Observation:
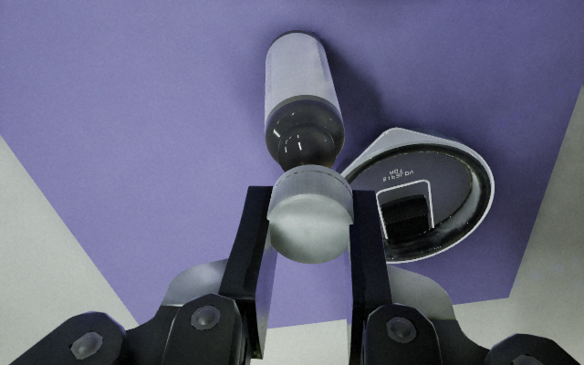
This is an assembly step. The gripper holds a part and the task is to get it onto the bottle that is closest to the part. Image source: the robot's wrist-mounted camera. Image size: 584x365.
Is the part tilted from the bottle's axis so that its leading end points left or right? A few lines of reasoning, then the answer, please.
Leading end at (312, 200)
10 mm back along its center line: (310, 222)
If it were straight, that would be at (315, 227)
The difference has a component of 4.4 px left
At about 4.12 px/mm, that's 4.4 / 4.12 = 1.1 mm
Its tail end leans asin(1.1 / 10) = 6° that way, so its leading end points right
Answer: right
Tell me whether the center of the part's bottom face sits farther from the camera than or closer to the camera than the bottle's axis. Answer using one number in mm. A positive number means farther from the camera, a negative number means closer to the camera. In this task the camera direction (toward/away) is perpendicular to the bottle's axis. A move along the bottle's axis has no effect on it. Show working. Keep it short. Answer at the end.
Leading end at (312, 200), bottle at (307, 157)
Gap along the axis ≈ 12.7 mm
Pushed straight on, it lands at (308, 170)
Its miss has a component of 12.5 px farther from the camera
Scale that way ≈ 2.8 px/mm
Offset = 12.5 / 2.8 = 4.5 mm
Answer: +4.5
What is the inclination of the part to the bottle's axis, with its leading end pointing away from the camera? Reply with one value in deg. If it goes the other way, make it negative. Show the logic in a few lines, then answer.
If it were straight, the part would be seen about 43° from end-on
It's seen about 33° from end-on
Its tail end leans 43 - 33 = 10° closer to the camera, so its leading end points farther from the camera
Answer: +10
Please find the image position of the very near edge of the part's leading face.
(308, 163)
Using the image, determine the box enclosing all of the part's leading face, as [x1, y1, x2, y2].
[271, 163, 353, 232]
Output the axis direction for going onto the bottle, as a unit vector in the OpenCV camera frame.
[-0.04, -0.64, 0.77]
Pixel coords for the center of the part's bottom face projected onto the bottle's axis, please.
(311, 187)
